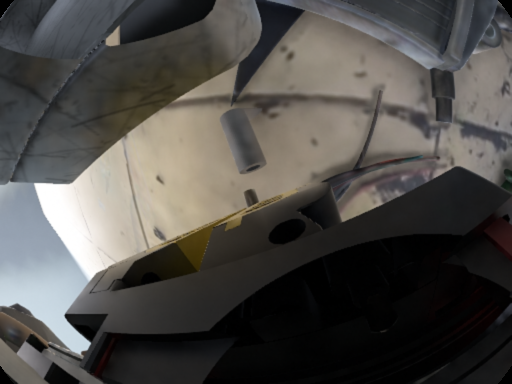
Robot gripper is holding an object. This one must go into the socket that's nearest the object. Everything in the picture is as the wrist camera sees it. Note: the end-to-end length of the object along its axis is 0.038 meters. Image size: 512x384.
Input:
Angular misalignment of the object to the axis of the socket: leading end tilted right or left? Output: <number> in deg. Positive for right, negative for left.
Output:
2

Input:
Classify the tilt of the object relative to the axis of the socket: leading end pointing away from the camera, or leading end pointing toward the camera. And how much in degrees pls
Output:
Away, 9 deg

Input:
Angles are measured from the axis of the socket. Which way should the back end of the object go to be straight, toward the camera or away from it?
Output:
Away from the camera, by 9°.
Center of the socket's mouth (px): (253, 168)
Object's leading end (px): (249, 191)
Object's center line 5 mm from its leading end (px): (251, 200)
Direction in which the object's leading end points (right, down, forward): [-0.31, -0.90, 0.30]

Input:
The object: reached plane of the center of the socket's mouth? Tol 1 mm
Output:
No
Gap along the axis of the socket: 11 mm
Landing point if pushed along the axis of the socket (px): (241, 172)
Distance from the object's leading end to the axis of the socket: 6 mm
